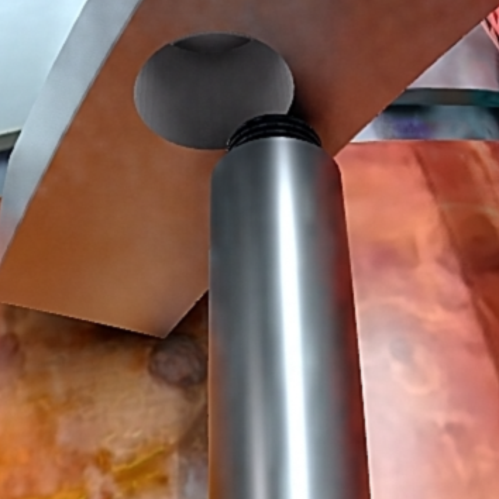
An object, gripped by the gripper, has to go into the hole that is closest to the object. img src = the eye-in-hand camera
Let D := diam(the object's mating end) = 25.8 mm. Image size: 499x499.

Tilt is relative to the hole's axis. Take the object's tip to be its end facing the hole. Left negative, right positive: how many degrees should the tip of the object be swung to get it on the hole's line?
-3°

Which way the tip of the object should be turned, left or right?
It should be turned to the left.

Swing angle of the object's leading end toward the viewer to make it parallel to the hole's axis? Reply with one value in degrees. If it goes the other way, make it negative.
-3

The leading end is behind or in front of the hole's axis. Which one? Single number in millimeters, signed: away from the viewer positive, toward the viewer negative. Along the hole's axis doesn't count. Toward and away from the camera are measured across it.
+13
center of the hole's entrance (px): (213, 94)
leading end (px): (274, 142)
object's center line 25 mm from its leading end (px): (278, 232)
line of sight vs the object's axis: 44°
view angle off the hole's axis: 37°
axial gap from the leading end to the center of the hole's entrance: 2 mm
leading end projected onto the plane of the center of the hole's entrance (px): (273, 136)
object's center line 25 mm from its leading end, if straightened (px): (284, 227)
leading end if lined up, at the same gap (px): (214, 100)
